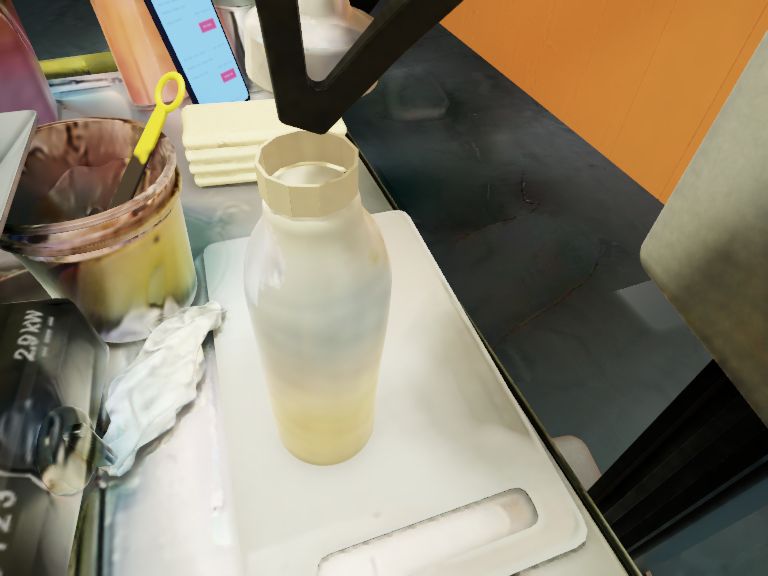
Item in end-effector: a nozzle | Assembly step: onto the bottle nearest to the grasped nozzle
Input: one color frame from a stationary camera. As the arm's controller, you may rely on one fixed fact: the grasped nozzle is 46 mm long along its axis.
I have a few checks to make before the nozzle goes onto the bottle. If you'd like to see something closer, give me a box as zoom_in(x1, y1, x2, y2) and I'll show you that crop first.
zoom_in(160, 10, 460, 310)
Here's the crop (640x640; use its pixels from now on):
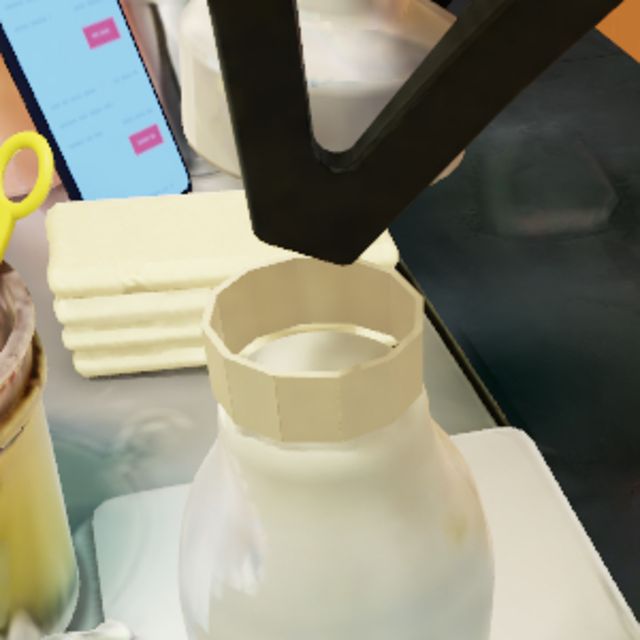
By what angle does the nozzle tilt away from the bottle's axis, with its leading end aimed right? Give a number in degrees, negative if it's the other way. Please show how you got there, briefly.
Leading end at (325, 140)
10 mm back along its center line: (327, 72)
If it were straight, that would be at (320, 72)
The difference has a component of 6.4 px right
At about 6.84 px/mm, that's 6.4 / 6.84 = 0.9 mm
Its rear end leans asin(0.9 / 10) = 5° that way, so its leading end points left
Final answer: -5
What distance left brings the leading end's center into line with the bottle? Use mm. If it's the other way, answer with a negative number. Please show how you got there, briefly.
Leading end at (325, 140), bottle at (314, 311)
Gap along the axis ≈ 30.3 mm
Pushed straight on, it lands at (336, 310)
Its miss has a component of 22.4 px right
Scale that way ≈ 5.75 px/mm
Offset = 22.4 / 5.75 = 3.9 mm
Final answer: 3.9
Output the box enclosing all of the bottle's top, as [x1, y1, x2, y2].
[201, 253, 424, 377]
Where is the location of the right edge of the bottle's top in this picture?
(424, 306)
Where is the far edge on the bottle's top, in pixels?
(310, 253)
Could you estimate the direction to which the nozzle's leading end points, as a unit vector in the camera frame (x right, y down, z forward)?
[-0.13, 0.69, 0.71]
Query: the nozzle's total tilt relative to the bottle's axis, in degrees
5 degrees
